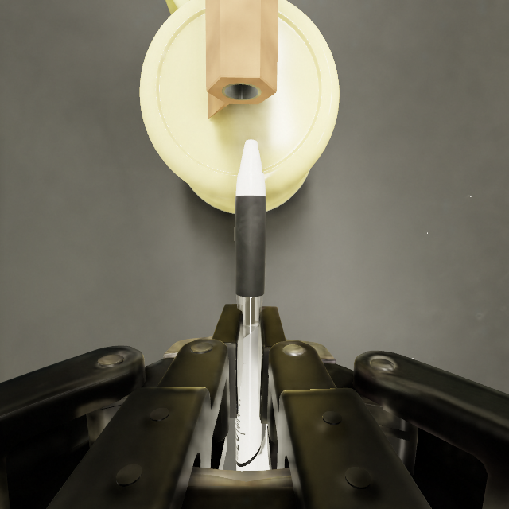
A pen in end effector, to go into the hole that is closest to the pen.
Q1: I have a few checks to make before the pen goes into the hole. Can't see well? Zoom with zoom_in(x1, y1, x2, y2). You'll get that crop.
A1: zoom_in(120, 50, 360, 290)
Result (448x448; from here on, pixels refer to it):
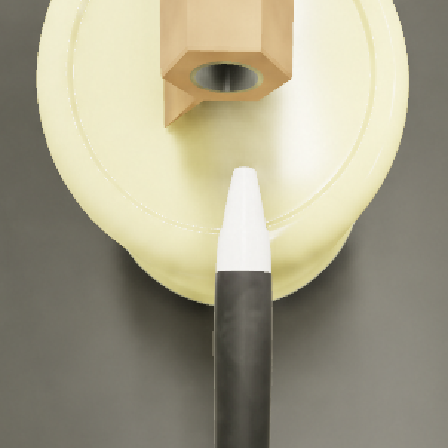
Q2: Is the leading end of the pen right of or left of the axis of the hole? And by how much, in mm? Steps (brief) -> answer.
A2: Leading end at (244, 169), hole at (226, 78)
Gap along the axis ≈ 14.8 mm
Pushed straight in, it lands at (245, 84)
Its miss has a component of 18.6 px right
Scale that way ≈ 5.63 px/mm
Offset = 18.6 / 5.63 = 3.3 mm
So: 3.3 mm right
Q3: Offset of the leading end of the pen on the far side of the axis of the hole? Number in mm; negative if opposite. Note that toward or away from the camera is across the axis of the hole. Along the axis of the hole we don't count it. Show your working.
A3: Leading end at (244, 169), hole at (226, 78)
Gap along the axis ≈ 14.8 mm
Pushed straight in, it lands at (245, 84)
Its miss has a component of 5.5 px away from the camera
Scale that way ≈ 2.43 px/mm
Offset = 5.5 / 2.43 = 2.3 mm
So: 2.3
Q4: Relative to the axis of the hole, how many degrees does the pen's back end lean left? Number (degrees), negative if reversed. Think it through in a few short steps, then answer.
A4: Leading end at (244, 169)
30 mm back along its center line: (243, 334)
If it were straight, that would be at (243, 334)
The difference has a component of 0.2 px left
At about 5.29 px/mm, that's 0.2 / 5.29 = 0.0 mm
Its back end leans asin(0.0 / 30) = 0° that way
So: 0
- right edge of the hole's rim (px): (258, 79)
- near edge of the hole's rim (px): (226, 63)
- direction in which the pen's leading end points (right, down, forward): [0.01, -0.99, -0.12]
